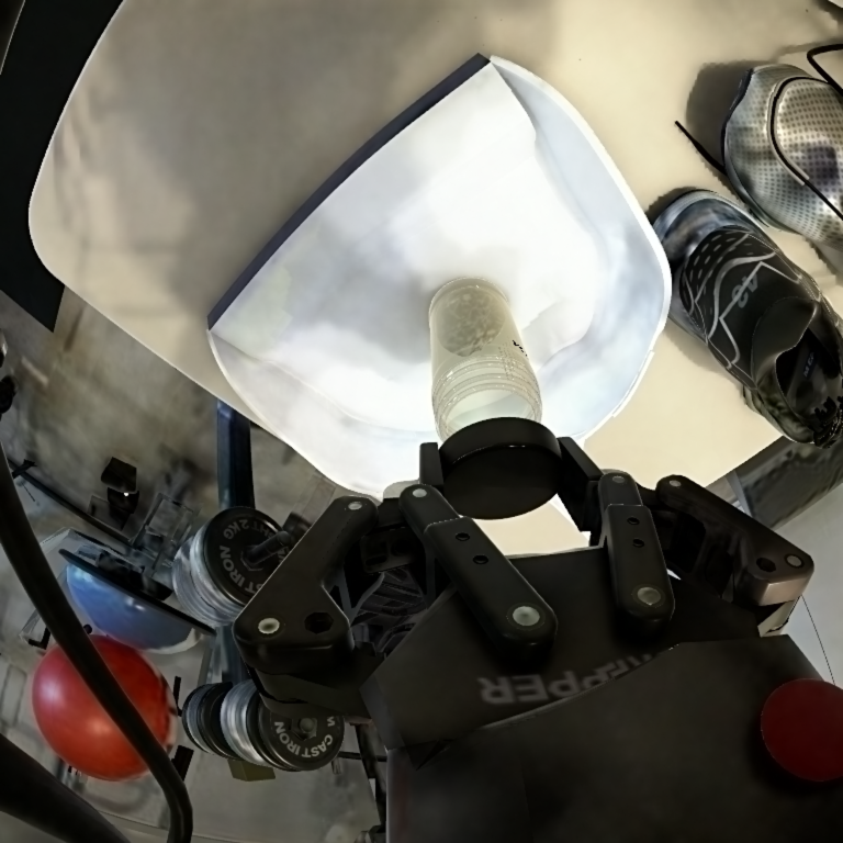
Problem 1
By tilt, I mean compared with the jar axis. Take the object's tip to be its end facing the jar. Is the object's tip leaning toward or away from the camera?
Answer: It's leaning toward the camera.

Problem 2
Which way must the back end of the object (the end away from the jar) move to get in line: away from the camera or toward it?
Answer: Toward it

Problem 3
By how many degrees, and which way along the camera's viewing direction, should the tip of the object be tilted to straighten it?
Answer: 5.1° away from the camera

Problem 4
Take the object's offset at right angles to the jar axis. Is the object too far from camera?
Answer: Yes
